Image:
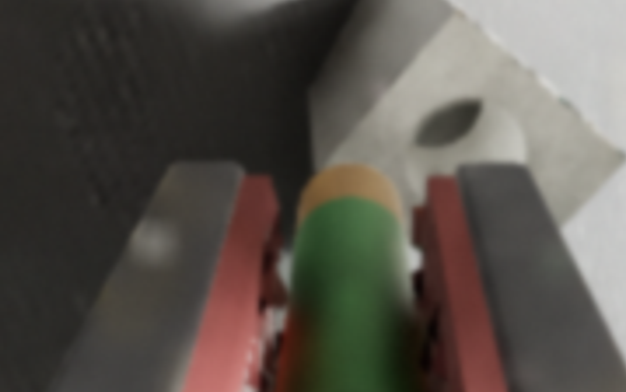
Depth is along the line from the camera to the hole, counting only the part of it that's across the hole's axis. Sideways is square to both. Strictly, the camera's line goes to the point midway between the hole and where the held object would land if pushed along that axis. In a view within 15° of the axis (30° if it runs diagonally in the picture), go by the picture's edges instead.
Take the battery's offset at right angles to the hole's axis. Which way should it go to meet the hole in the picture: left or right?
Right

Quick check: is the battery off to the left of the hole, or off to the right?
It's off to the left.

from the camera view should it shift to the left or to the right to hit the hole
to the right

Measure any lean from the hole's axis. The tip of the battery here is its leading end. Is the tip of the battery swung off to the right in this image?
Yes.
